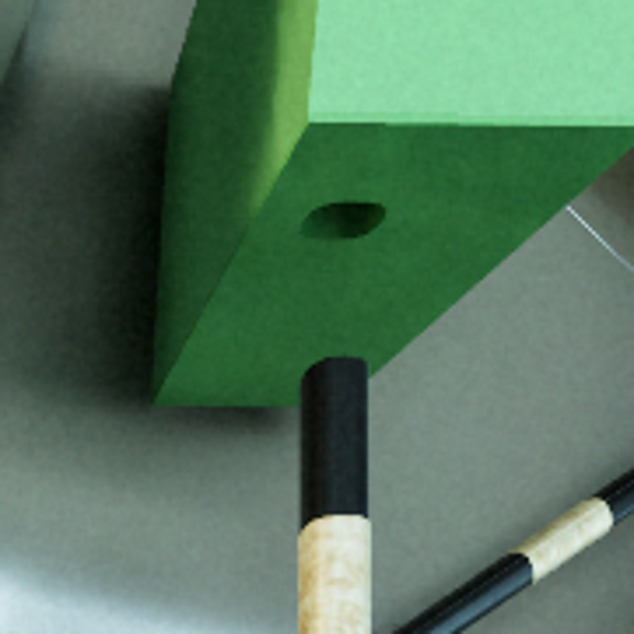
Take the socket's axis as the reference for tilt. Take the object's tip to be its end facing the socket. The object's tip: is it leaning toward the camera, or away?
away
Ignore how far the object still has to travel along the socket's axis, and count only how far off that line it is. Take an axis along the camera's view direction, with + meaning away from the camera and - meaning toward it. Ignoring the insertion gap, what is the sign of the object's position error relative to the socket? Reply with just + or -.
+
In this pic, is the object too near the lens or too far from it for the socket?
Too far
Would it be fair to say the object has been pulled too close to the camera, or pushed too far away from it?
pushed
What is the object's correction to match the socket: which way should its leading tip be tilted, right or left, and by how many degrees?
Right, 6 degrees
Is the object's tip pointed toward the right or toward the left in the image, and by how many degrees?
Toward the left, 6°
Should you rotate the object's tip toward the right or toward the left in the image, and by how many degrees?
Toward the right, 6°
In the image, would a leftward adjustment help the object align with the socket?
Yes
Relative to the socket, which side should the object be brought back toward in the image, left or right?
Left
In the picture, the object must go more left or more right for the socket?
More left
